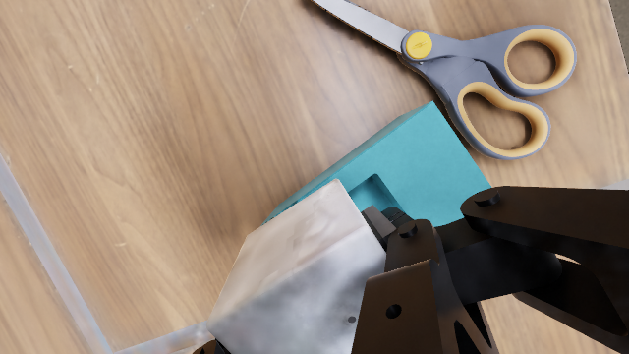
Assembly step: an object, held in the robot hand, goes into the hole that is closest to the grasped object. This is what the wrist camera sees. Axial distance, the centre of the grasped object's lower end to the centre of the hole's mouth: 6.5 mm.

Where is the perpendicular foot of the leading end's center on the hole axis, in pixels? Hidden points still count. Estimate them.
(364, 251)
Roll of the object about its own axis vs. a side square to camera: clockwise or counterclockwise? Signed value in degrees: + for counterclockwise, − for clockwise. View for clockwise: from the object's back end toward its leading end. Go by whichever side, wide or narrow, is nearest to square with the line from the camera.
25
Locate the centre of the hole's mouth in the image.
(362, 245)
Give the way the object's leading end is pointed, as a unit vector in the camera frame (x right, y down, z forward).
[-0.06, -0.24, 0.97]
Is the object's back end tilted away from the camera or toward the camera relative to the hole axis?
Away
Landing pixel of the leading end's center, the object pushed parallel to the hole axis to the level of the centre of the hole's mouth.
(320, 241)
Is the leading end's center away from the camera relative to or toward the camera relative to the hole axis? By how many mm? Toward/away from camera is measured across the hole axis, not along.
Toward, 6.2 mm
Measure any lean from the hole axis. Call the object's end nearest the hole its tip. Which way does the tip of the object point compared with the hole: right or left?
Left
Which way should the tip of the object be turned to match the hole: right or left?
Right
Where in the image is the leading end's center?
(320, 246)
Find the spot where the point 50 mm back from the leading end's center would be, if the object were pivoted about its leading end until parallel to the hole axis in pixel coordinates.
(316, 315)
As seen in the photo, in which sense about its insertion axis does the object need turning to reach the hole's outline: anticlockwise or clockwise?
anticlockwise
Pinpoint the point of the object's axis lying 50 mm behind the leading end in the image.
(333, 333)
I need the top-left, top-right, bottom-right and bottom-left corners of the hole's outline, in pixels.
(289, 234), (376, 172), (437, 257), (350, 314)
